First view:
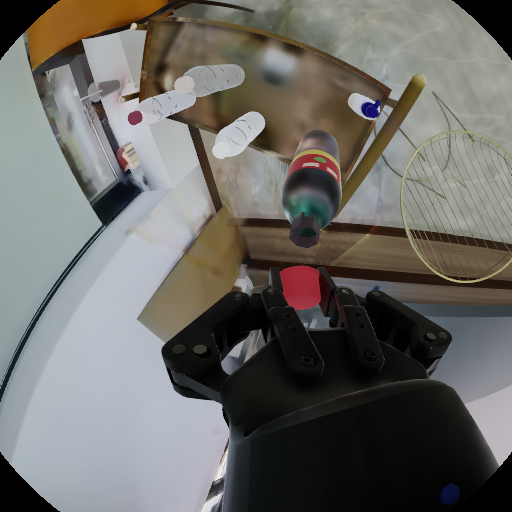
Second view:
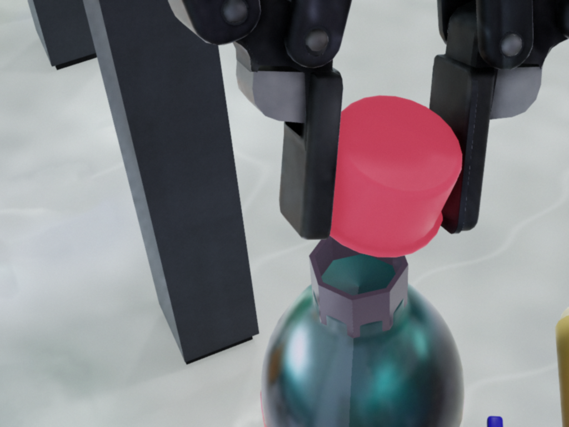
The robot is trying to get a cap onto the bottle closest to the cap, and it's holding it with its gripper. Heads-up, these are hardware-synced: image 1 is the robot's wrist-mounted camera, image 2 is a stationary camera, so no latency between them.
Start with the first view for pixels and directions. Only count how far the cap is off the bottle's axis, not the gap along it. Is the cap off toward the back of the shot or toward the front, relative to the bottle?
Toward the back
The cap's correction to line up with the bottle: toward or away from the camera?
Toward
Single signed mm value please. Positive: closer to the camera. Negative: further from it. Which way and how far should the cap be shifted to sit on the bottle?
10
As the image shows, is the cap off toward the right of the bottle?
Yes
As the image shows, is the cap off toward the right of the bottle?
Yes
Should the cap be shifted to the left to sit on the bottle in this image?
Yes
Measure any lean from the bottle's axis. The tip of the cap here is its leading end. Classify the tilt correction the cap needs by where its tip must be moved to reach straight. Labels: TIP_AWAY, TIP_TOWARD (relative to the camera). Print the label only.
TIP_AWAY
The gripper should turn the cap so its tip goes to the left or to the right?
So the tip goes to the right.
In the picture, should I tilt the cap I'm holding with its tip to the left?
No
